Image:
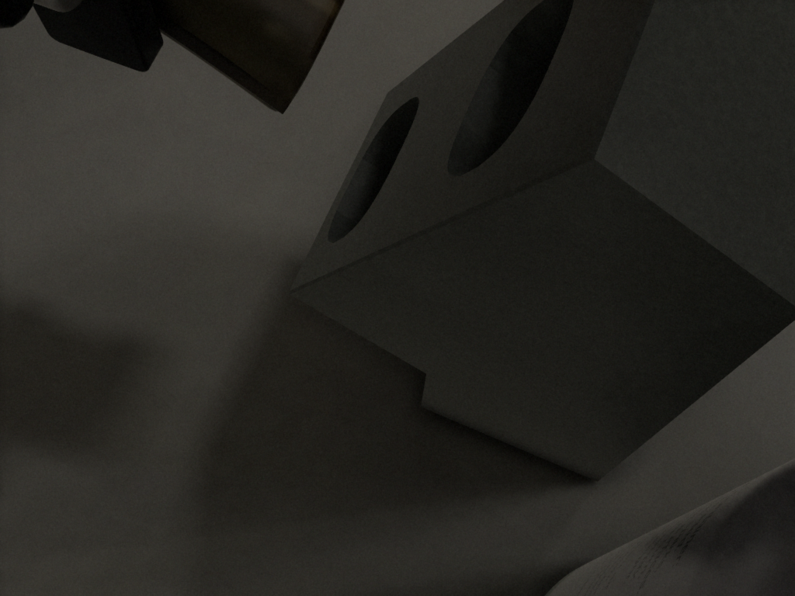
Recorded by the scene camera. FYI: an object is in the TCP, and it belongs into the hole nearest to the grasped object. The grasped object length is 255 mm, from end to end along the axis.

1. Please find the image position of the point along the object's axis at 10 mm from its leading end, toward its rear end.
[275, 20]

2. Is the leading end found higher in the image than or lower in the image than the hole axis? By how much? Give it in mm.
15.3 mm higher

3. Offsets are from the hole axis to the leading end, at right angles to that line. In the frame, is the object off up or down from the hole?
up

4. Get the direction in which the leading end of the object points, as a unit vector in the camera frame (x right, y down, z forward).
[0.85, 0.46, 0.26]

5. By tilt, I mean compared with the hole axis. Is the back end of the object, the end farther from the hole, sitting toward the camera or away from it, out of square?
Away from it

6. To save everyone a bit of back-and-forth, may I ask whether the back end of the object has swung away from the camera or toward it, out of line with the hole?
Away

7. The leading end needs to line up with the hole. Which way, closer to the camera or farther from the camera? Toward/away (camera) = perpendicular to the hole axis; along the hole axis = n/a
Farther

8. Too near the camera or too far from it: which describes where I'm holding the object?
Too near the camera.

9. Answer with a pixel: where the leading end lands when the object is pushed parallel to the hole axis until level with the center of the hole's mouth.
[420, 116]

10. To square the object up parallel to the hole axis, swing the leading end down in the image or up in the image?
Down

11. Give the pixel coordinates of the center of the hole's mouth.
[372, 169]

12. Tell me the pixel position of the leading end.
[319, 46]
